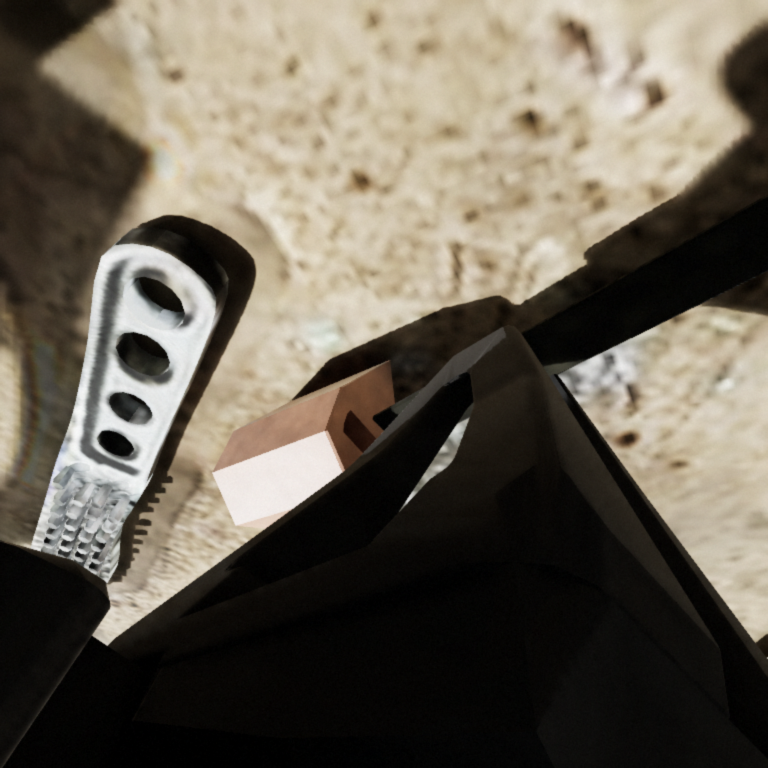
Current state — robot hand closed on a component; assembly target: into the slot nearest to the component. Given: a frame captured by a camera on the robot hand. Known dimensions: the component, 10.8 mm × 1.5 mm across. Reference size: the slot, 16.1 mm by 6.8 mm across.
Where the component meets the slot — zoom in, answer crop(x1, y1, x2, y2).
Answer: crop(300, 380, 420, 500)
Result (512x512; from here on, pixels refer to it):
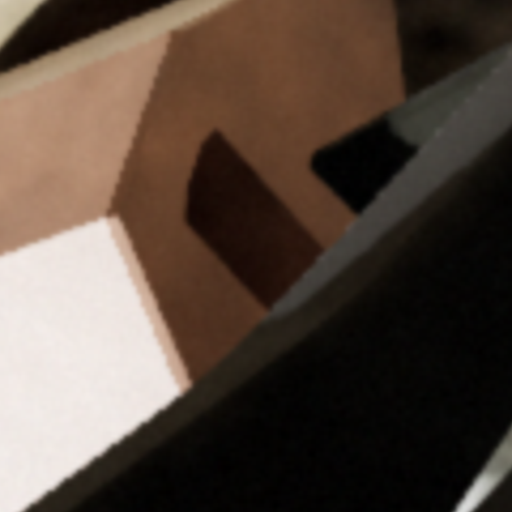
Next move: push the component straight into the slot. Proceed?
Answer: No. Tilt the component's back end 6.9° toward the bottom of the picture and 6.9° further from the camera, pivoting on its leading end. Twist it 6.0° anticlockwise, as seen from its back end. Shift the component 2.0 mm nearer to the camera. Then slide it straight in.
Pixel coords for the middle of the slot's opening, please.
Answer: (284,266)
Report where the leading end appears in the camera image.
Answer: (375,228)
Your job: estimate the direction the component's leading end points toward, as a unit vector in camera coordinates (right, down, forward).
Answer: [-0.70, 0.42, 0.58]
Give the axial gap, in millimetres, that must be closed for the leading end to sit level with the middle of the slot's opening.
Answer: 4.8 mm
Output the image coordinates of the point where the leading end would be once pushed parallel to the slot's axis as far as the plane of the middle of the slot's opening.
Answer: (302,253)
